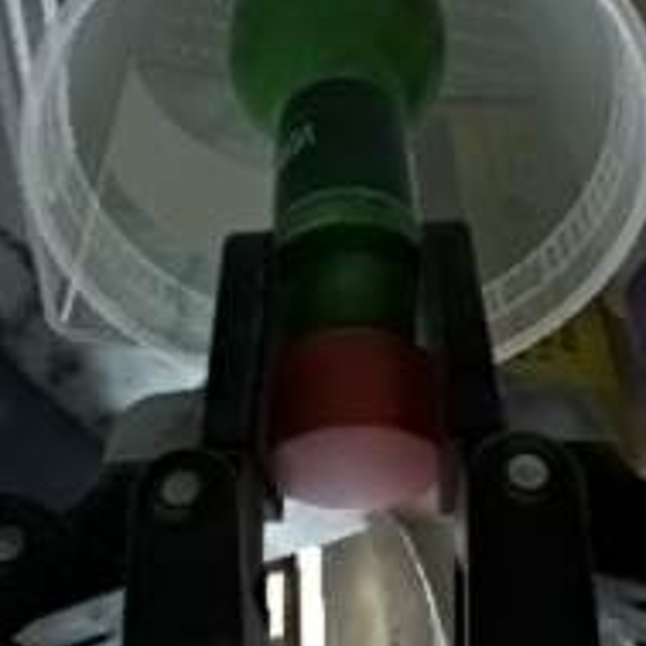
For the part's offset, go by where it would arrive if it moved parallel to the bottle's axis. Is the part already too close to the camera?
Yes
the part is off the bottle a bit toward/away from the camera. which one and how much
toward, 3.8 mm
